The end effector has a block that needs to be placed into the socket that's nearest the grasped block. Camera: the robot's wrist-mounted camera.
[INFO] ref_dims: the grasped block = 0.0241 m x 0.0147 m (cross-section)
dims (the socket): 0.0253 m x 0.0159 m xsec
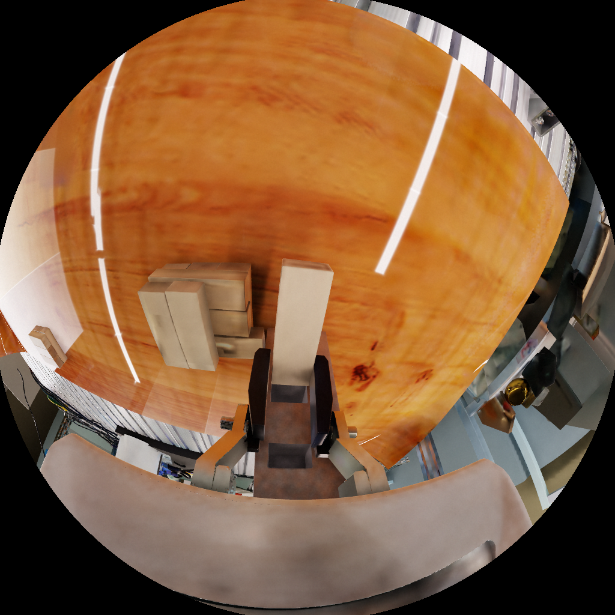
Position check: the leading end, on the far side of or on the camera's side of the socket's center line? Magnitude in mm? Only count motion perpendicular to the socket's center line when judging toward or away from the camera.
Far side, 3.4 mm

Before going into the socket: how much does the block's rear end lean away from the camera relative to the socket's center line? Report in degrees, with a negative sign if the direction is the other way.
+8
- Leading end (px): (289, 377)
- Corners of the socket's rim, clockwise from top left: (271, 382), (306, 384), (307, 403), (270, 401)
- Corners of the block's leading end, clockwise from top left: (271, 368), (307, 370), (309, 386), (271, 384)
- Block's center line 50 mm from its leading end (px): (300, 310)
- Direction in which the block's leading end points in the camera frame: [-0.15, 0.88, 0.44]
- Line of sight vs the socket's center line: 33°
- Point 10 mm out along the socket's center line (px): (290, 384)
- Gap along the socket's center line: 13.6 mm
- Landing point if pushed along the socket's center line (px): (288, 388)
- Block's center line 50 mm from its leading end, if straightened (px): (298, 317)
